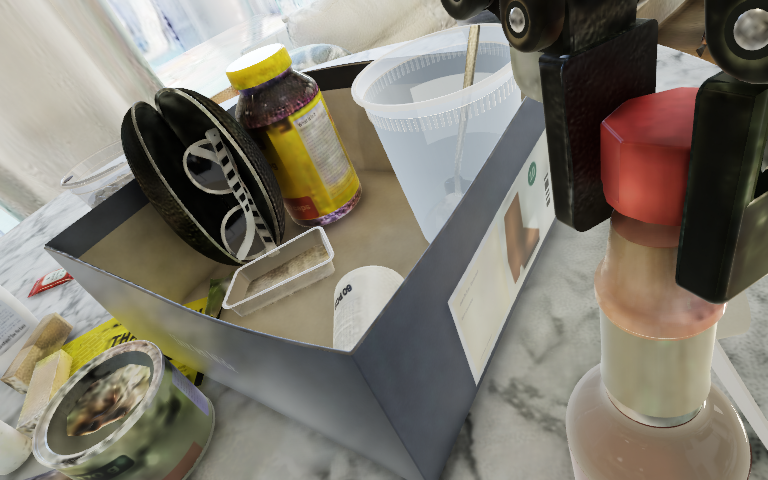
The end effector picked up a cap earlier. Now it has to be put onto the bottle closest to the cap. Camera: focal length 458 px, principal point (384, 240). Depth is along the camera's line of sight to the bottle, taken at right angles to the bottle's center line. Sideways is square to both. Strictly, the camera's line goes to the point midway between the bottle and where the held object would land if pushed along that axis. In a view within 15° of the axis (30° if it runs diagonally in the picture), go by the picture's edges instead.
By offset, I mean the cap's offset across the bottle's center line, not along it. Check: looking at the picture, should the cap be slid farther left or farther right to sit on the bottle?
Farther left
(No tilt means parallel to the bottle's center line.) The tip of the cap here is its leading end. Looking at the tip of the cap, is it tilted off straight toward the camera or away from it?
Toward
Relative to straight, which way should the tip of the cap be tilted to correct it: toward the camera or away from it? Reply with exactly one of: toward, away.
away
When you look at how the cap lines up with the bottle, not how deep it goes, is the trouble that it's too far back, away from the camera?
No
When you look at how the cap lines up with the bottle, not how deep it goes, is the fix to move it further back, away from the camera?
Yes
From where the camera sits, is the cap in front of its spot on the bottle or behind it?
in front
